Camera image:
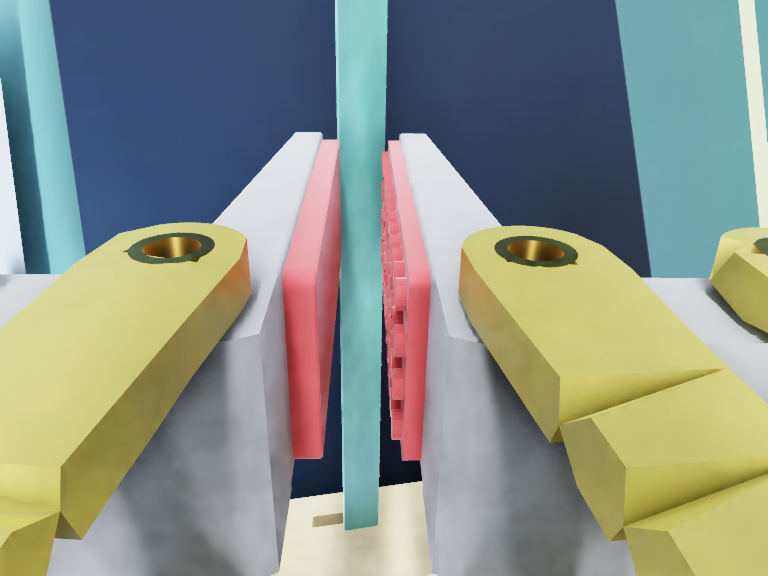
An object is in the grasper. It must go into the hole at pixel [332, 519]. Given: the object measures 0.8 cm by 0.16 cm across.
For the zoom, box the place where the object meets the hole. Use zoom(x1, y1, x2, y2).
zoom(250, 396, 430, 576)
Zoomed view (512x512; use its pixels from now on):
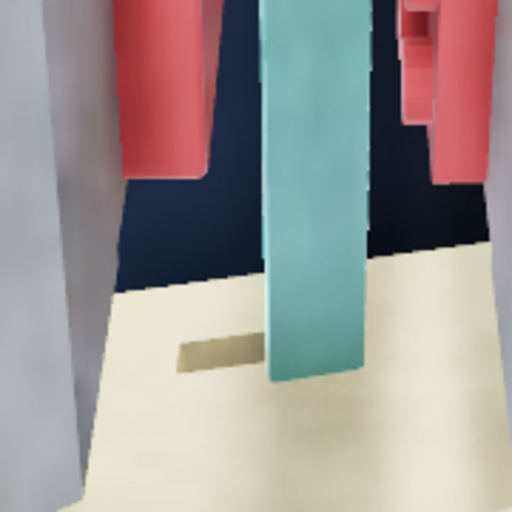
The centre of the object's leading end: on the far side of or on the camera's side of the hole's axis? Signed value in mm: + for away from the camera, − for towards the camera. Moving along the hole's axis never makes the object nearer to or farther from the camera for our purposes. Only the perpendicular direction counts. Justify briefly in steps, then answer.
Leading end at x=315, y=369, hole at x=235, y=350
Gap along the axis ≈ 5.0 mm
Pushed straight in, it lands at x=324, y=418
Its miss has a component of 86.5 px towards the camera
Scale that way ≈ 8.01 px/mm
Offset = 86.5 / 8.01 = 10.8 mm
So: -10.8
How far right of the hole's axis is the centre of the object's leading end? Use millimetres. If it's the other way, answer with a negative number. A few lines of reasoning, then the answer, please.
Leading end at x=315, y=369, hole at x=235, y=350
Gap along the axis ≈ 5.0 mm
Pushed straight in, it lands at x=324, y=418
Its miss has a component of 74.5 px right
Scale that way ≈ 11.75 px/mm
Offset = 74.5 / 11.75 = 6.3 mm
So: 6.3
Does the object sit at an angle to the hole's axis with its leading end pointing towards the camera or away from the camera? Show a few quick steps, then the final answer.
If it were straight, the object would be seen about 50° from end-on
It's seen about 43° from end-on
Its back end leans 50 - 43 = 7° towards the camera, so its leading end points away from the camera
So: Away
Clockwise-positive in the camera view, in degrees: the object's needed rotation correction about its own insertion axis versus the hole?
10°
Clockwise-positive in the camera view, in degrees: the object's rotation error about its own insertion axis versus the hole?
-10°
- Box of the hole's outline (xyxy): [175, 327, 294, 374]
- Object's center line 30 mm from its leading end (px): x=315, y=77
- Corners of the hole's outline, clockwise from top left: x=178, y=343, x=294, y=327, x=294, y=358, x=175, y=374
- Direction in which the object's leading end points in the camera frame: [-0.02, 0.90, 0.44]
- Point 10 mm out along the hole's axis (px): x=217, y=257
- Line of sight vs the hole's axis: 51°
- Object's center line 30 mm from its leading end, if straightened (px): x=260, y=53
